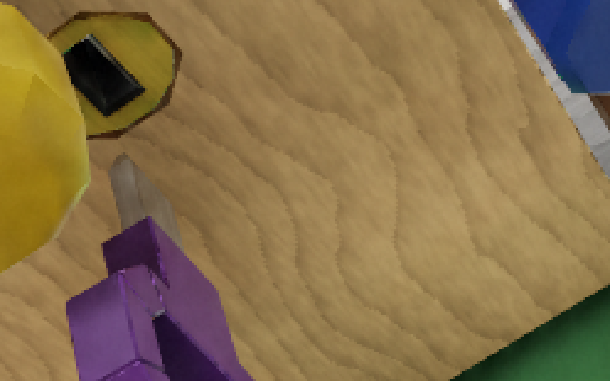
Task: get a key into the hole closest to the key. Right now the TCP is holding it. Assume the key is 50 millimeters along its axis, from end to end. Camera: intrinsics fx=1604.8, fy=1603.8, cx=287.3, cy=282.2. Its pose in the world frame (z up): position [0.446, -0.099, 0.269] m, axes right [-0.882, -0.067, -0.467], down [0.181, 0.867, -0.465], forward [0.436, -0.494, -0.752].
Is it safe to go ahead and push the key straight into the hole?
Not yet. Swing the key's rear end 3.7° right and 6.1° away from the camera, pivoting on its leading end. Then slide it straight in.

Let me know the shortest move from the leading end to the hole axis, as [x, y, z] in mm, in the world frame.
[0.3, 0.1, -0.1]

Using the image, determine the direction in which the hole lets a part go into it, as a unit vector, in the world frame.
[0.41, -0.91, 0.02]

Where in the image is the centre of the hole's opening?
[98, 77]

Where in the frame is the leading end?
[136, 174]

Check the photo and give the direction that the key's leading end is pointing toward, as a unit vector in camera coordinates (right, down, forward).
[-0.23, -0.68, 0.70]

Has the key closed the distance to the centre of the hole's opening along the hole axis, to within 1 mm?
no

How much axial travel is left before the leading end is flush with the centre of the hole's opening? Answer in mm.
17.1 mm

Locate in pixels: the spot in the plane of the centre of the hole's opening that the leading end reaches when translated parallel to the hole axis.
[100, 75]
